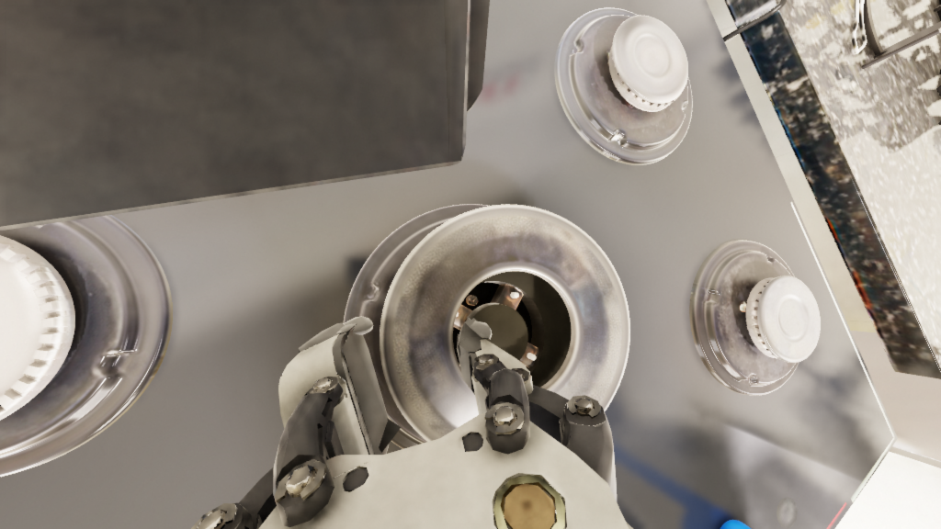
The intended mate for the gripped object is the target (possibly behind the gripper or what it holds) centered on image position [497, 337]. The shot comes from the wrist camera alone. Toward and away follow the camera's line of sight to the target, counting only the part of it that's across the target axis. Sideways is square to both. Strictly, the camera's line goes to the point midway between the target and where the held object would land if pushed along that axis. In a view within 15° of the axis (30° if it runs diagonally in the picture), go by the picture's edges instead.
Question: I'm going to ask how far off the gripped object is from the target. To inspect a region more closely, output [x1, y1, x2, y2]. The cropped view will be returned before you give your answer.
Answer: [350, 110, 740, 500]
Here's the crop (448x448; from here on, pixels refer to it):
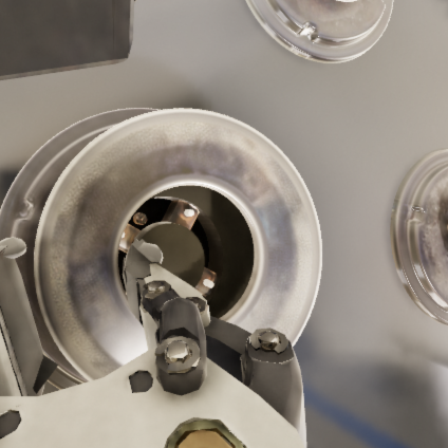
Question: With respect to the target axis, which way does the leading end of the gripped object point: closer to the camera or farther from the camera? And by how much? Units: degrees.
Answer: farther, 3°
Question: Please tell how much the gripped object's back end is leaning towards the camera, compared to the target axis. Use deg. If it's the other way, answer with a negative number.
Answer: 3
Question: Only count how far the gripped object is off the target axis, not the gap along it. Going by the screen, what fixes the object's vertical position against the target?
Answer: Bring it lower
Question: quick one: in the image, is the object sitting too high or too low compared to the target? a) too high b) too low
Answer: a
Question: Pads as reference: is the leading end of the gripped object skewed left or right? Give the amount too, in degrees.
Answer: left, 1°
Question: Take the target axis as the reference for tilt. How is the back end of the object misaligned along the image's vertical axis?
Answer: Tilted down
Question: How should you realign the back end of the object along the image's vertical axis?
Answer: Tilt it up
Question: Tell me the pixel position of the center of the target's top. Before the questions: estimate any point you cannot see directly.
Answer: (169, 261)
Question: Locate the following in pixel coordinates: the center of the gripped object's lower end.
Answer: (188, 256)
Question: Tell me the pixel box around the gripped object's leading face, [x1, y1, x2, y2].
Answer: [34, 109, 319, 407]
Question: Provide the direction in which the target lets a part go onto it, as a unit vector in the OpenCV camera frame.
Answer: [-0.25, 0.09, 0.96]
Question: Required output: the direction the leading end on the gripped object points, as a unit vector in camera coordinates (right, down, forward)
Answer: [-0.18, 0.03, 0.98]
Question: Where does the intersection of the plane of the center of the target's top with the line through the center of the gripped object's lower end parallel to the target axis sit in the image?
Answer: (171, 250)
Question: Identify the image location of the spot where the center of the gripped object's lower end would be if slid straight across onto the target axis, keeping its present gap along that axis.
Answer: (186, 269)
